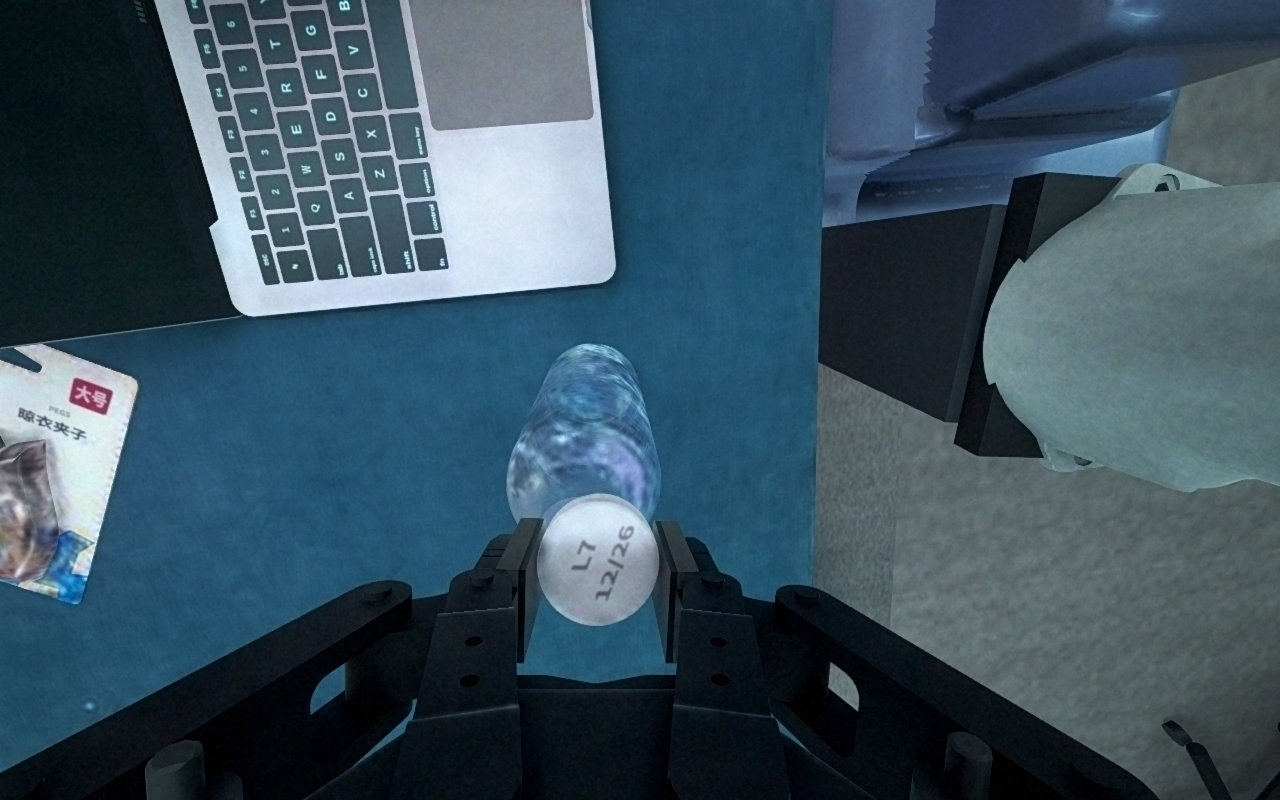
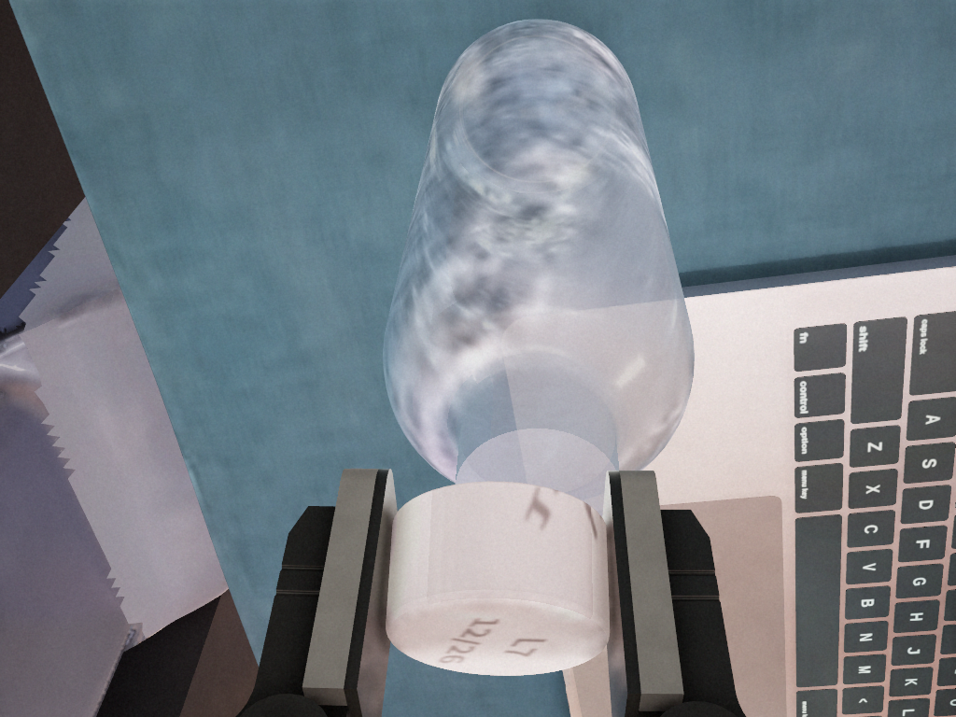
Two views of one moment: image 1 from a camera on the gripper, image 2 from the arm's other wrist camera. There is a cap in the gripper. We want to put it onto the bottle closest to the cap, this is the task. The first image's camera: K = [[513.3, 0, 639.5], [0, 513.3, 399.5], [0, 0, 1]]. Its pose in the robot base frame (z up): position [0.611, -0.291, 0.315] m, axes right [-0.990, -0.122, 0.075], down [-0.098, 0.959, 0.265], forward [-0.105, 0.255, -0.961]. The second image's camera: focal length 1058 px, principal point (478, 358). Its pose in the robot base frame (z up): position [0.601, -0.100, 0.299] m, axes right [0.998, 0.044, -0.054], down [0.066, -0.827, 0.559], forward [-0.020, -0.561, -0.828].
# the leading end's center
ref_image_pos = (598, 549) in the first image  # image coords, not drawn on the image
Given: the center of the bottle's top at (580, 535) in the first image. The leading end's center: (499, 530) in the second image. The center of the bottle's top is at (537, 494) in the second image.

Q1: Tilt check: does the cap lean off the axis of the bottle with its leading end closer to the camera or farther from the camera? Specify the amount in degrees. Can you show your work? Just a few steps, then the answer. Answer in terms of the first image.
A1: If it were straight, the cap would be seen about 32° from end-on
It's seen about 10° from end-on
Its rear end leans 32 - 10 = 22° closer to the camera, so its leading end points farther from the camera
Final answer: 22° farther

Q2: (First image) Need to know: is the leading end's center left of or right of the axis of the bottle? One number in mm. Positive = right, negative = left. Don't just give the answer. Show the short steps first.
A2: Leading end at (598, 549), bottle at (580, 535)
Gap along the axis ≈ 8.1 mm
Pushed straight on, it lands at (598, 535)
Its miss has a component of 18.6 px right
Scale that way ≈ 3.3 px/mm
Offset = 18.6 / 3.3 = 5.6 mm
Final answer: 5.6
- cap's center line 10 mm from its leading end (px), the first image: (599, 556)
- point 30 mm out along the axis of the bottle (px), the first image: (575, 598)
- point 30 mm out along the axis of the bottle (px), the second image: (535, 644)
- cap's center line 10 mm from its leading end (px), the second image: (497, 593)
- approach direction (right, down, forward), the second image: [0.05, -0.56, 0.83]
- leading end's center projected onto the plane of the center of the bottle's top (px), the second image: (501, 494)

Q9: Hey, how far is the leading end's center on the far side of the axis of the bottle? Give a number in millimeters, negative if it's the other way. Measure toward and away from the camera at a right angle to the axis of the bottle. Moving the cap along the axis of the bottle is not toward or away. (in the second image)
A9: 0.4
